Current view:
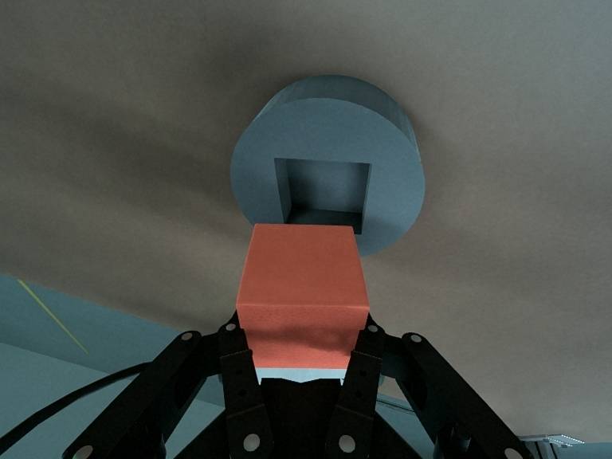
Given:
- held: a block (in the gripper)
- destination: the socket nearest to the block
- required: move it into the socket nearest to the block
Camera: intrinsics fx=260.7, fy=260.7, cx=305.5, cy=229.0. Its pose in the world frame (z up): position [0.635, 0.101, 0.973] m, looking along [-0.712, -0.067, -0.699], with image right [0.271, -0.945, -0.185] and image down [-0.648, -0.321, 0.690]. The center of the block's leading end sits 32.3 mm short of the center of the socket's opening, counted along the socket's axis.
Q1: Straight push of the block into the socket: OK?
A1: No. Swing the block's tail end 9 degrees left and 8 degrees away from the camera, pivoting on its leading end. Twist it 3 degrees counterclockwise, as seen from its tail end. Shift the block 2.7 mm right and 28.8 mm toward the camera. Then slide it straight in.
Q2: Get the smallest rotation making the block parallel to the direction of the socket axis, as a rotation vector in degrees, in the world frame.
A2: [-8, -9, 0]
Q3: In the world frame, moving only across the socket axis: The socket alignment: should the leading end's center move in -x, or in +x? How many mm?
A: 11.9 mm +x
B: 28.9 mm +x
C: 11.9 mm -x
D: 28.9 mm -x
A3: B
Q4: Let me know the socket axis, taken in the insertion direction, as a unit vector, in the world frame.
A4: [0.00, 0.00, -1.00]
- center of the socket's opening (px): [321, 199]
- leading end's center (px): [303, 259]
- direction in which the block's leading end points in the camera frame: [0.00, -0.62, 0.79]
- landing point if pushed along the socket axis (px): [311, 227]
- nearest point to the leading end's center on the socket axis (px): [313, 231]
